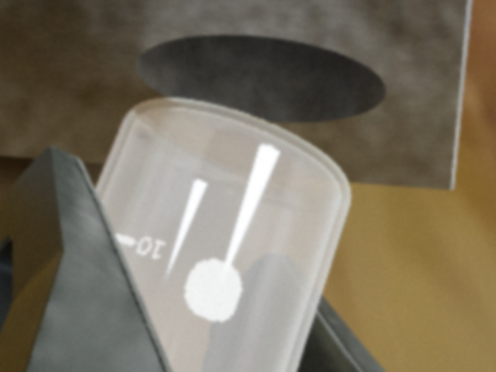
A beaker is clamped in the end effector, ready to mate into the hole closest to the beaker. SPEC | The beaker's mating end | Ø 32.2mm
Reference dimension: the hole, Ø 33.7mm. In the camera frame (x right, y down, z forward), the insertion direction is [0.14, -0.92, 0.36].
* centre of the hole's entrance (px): [258, 83]
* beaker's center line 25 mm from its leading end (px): [177, 319]
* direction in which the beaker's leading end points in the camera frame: [0.36, -0.88, 0.32]
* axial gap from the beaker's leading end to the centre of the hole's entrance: 7.8 mm
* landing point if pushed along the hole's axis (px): [248, 88]

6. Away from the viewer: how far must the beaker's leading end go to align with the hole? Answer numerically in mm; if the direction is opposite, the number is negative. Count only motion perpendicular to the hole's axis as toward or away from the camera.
-2.5

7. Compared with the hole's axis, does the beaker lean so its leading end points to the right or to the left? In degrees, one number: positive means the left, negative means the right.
-12.9

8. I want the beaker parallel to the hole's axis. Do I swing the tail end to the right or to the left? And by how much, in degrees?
right, 12.9°
